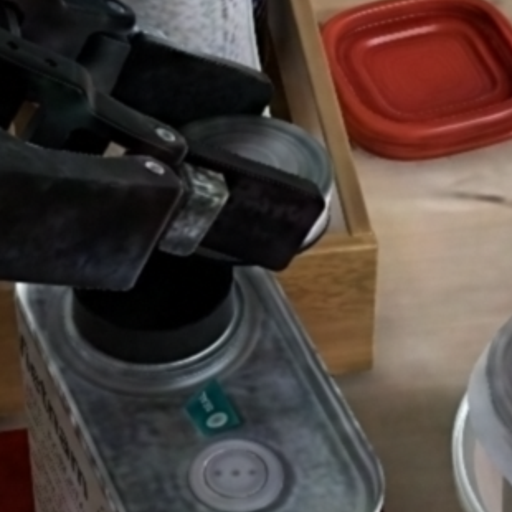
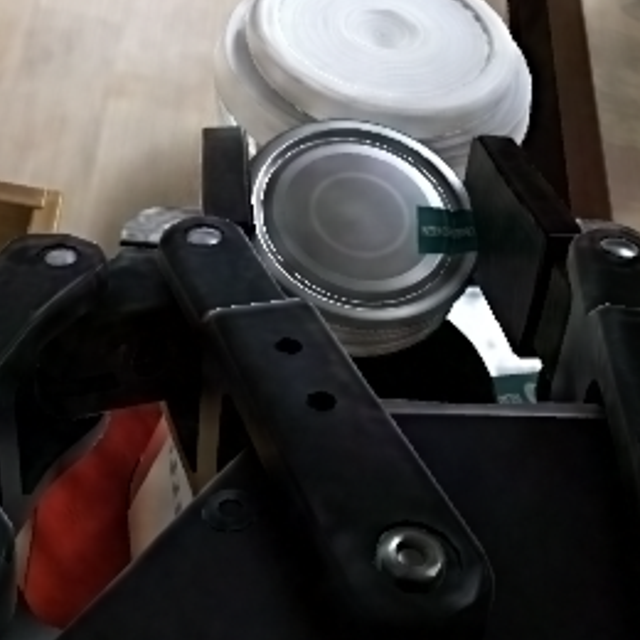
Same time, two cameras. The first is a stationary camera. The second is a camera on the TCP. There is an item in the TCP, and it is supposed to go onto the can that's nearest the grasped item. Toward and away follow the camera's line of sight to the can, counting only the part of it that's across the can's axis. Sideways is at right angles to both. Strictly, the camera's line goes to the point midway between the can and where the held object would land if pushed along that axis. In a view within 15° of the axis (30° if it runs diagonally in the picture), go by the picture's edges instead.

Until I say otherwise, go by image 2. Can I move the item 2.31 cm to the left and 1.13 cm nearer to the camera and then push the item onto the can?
Not yet. That move goes the wrong way. Swing the item's back end 7° to the right, pivoting on its leading end. Shift the item 2.31 cm to the right and 1.13 cm nearer to the camera. Then push it straight on.
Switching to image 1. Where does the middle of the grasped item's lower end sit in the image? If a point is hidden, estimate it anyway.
(240, 209)
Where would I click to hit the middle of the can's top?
(152, 274)
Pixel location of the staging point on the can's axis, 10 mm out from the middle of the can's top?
(151, 244)
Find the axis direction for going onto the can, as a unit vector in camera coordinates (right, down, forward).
[0.02, 0.69, 0.72]
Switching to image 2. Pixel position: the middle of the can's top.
(398, 392)
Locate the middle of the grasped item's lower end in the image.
(343, 252)
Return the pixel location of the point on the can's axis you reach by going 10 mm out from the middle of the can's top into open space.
(419, 372)
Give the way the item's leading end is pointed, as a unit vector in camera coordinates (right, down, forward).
[-0.10, 0.60, 0.80]
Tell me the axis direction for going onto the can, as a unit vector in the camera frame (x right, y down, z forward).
[-0.20, 0.54, 0.82]
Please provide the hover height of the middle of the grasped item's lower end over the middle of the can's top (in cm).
0.61
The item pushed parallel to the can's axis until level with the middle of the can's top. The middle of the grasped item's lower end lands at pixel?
(333, 267)
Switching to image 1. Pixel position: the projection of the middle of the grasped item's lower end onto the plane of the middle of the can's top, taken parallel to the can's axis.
(240, 227)
